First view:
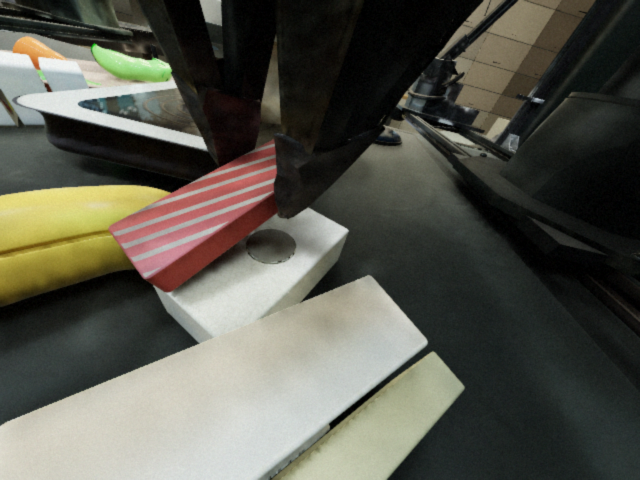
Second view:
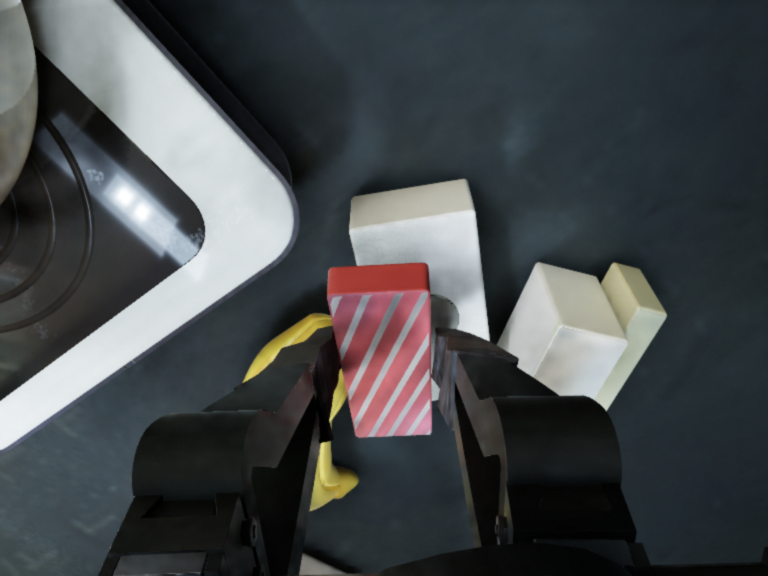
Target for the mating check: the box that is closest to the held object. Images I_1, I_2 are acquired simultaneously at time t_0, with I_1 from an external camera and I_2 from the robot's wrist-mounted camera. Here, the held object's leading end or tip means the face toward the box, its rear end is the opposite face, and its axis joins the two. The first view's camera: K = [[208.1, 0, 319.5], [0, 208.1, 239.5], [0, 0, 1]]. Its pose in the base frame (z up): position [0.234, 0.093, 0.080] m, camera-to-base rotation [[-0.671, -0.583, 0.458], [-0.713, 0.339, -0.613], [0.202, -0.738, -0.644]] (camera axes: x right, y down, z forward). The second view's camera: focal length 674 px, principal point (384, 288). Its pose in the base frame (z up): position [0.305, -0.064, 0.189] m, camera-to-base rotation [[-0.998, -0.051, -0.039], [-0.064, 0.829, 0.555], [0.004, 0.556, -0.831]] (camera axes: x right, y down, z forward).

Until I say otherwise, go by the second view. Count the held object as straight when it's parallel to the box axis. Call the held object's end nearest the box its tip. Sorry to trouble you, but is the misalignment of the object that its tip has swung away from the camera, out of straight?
No
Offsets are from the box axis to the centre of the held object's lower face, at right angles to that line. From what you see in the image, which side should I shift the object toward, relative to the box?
The right
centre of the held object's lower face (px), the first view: (250, 200)
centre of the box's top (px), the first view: (272, 244)
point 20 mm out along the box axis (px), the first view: (275, 199)
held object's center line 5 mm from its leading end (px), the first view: (247, 189)
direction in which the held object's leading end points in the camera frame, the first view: [0.00, 0.59, 0.81]
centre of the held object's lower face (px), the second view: (386, 348)
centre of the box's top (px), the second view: (429, 321)
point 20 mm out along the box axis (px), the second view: (433, 363)
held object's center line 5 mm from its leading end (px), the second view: (386, 363)
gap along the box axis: 13 mm
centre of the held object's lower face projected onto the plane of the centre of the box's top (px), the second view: (386, 322)
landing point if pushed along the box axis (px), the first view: (251, 226)
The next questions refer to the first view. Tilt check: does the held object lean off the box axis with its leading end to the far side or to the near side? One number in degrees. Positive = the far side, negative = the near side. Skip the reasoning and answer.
+11
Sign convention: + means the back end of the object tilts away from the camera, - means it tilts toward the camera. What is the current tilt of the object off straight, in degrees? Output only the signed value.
-11
